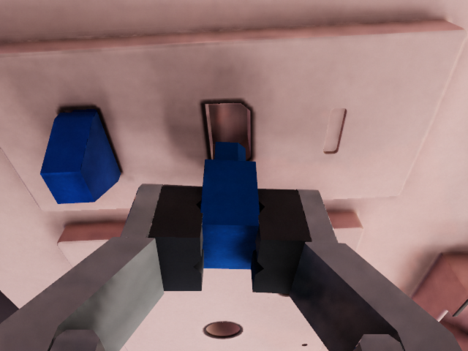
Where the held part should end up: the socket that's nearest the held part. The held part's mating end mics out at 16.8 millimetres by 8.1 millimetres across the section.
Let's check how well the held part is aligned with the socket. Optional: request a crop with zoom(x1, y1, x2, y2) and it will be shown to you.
zoom(90, 20, 340, 270)
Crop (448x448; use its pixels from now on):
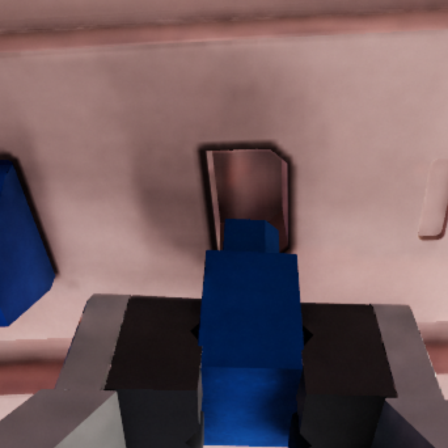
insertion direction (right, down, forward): [-0.03, -0.64, 0.77]
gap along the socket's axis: 3.2 mm
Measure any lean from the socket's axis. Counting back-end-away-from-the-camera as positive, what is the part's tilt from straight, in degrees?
10 degrees
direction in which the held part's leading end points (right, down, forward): [0.01, -0.77, 0.64]
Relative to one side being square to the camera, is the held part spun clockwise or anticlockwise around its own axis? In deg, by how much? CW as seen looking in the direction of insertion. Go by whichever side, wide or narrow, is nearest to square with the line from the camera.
1° clockwise
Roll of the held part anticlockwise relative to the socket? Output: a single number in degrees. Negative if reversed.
-5
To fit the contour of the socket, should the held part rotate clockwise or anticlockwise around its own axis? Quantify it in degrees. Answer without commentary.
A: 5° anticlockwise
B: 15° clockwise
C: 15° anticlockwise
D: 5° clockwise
A
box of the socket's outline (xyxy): [207, 150, 288, 263]
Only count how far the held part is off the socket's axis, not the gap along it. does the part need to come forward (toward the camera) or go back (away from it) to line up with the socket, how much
forward, 6.6 mm
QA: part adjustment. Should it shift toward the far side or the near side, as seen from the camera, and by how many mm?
Near side, 6.6 mm
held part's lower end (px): (250, 258)
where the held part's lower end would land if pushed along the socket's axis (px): (250, 246)
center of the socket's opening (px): (250, 210)
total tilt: 10°
